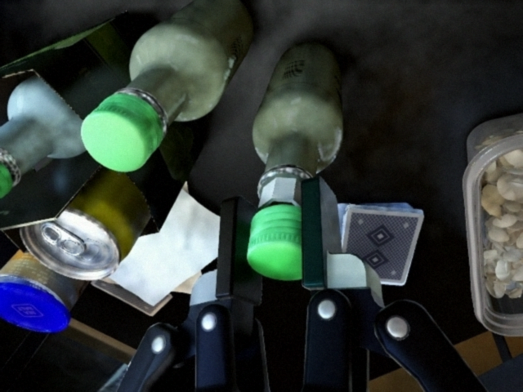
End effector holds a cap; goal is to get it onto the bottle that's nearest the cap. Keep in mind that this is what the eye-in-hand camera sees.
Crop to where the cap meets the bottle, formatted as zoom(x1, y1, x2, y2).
zoom(220, 160, 370, 310)
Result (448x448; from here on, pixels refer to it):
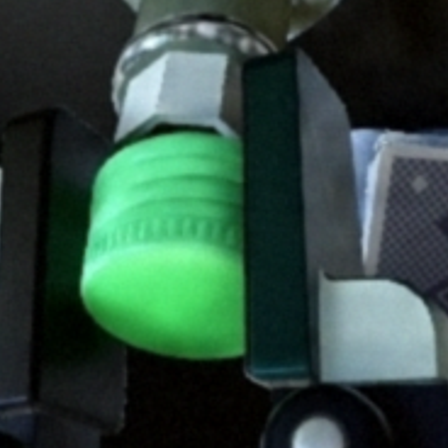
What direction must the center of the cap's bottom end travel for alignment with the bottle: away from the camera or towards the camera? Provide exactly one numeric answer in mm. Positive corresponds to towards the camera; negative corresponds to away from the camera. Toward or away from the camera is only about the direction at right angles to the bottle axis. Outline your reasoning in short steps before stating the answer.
Leading end at (199, 190), bottle at (185, 173)
Gap along the axis ≈ 7.1 mm
Pushed straight on, it lands at (205, 154)
Its miss has a component of 22.6 px towards the camera
Scale that way ≈ 5.86 px/mm
Offset = 22.6 / 5.86 = 3.9 mm
Answer: -3.9
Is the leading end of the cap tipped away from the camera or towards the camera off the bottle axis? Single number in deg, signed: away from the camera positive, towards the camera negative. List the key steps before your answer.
If it were straight, the cap would be seen about 42° from end-on
It's seen about 54° from end-on
Its tail end leans 54 - 42 = 12° away from the camera, so its leading end points towards the camera
Answer: -12
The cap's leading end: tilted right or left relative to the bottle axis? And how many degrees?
3° left
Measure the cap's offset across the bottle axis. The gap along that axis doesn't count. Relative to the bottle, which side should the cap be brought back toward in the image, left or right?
Left
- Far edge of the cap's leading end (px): (188, 246)
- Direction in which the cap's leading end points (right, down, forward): [0.12, -0.76, 0.64]
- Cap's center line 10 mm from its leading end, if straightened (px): (190, 246)
